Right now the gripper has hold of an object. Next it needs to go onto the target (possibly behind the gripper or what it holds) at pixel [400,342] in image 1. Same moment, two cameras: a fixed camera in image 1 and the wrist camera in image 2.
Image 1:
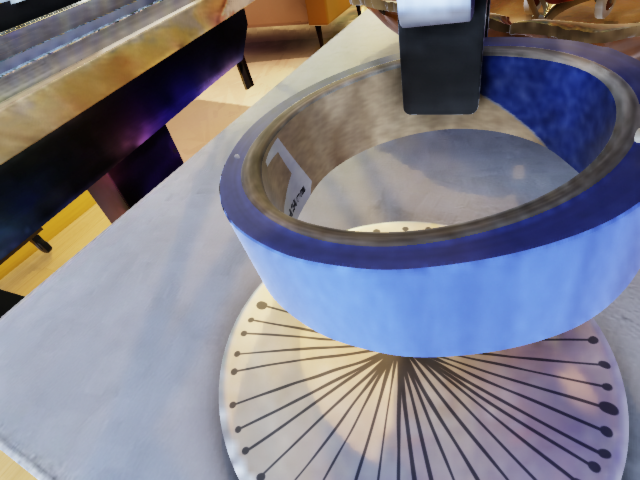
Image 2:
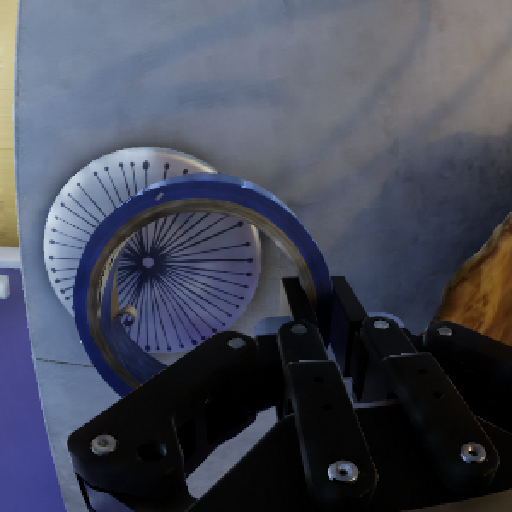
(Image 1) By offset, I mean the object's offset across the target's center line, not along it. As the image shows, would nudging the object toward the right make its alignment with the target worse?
Yes
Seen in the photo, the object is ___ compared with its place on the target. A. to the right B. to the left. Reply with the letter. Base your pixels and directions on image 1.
A
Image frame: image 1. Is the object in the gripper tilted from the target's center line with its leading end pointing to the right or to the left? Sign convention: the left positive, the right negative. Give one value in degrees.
-6.2
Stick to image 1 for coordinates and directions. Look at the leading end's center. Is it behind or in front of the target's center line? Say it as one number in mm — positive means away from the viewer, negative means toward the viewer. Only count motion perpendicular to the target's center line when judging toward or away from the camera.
25.9
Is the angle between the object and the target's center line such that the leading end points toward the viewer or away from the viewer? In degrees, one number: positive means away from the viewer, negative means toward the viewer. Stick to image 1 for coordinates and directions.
-0.6
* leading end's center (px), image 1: [423, 200]
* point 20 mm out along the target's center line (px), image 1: [398, 297]
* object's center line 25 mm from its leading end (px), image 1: [412, 114]
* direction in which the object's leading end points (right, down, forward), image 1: [0.27, 0.72, 0.64]
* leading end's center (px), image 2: [204, 292]
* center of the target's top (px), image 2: [148, 262]
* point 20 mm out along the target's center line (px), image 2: [142, 280]
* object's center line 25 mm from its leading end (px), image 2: [201, 317]
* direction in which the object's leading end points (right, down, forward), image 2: [0.00, -0.24, 0.97]
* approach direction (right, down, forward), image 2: [-0.01, -0.35, 0.94]
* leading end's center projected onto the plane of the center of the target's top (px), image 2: [206, 263]
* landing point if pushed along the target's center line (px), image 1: [422, 271]
